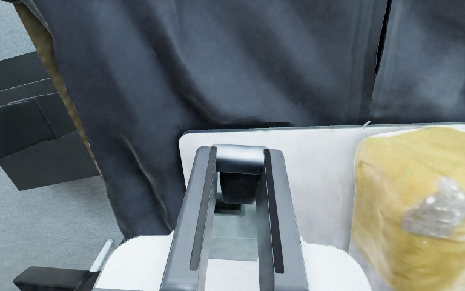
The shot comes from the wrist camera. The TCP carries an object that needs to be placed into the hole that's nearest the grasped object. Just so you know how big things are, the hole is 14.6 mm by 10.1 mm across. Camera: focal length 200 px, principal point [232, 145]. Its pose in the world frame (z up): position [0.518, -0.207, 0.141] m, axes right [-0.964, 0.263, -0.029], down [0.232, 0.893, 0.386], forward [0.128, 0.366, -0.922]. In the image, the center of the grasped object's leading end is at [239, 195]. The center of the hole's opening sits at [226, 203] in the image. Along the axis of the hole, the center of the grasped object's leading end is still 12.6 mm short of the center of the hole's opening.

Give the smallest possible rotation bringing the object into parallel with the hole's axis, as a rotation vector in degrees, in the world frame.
[2, 0, 0]

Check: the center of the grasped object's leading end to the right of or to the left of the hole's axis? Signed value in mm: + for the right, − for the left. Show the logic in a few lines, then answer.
Leading end at [239, 195], hole at [226, 203]
Gap along the axis ≈ 12.6 mm
Pushed straight in, it lands at [239, 211]
Its miss has a component of 12.8 px to the right
Scale that way ≈ 2.26 px/mm
Offset = 12.8 / 2.26 = 5.7 mm
Answer: 5.7

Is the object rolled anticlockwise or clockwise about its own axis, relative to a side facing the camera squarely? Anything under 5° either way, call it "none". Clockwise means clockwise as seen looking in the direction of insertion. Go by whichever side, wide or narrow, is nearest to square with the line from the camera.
none

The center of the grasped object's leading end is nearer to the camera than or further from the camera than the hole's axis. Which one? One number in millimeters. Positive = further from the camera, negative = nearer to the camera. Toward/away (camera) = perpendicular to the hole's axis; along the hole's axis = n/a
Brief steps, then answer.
Leading end at [239, 195], hole at [226, 203]
Gap along the axis ≈ 12.6 mm
Pushed straight in, it lands at [239, 211]
Its miss has a component of 8.3 px nearer to the camera
Scale that way ≈ 2.07 px/mm
Offset = 8.3 / 2.07 = 4.0 mm
Answer: -4.0

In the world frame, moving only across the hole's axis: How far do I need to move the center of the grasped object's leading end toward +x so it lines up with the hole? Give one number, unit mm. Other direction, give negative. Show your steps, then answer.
Move to the right ≈ -5.7 mm, along [-0.97, 0.25, -0.04]
Move further from the camera ≈ 4.0 mm, along [-0.05, -0.35, -0.93]
x: -5.7 × -0.97 + 4.0 × -0.05 = 5.3 mm
Answer: 5.3

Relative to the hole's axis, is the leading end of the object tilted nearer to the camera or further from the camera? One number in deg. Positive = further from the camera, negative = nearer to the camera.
2

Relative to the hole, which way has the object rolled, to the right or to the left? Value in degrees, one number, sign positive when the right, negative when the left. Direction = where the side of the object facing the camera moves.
-1

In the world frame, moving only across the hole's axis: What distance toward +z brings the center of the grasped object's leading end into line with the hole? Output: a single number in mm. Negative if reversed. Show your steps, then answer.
Move to the right ≈ -5.7 mm, along [-0.97, 0.25, -0.04]
Move further from the camera ≈ 4.0 mm, along [-0.05, -0.35, -0.93]
z: -5.7 × -0.04 + 4.0 × -0.93 = -3.5 mm
Answer: -3.5

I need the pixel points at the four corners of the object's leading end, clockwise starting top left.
[223, 185], [256, 187], [256, 206], [221, 204]

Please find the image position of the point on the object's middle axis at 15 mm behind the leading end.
[240, 172]

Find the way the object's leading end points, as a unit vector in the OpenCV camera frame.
[0.01, 0.70, 0.71]
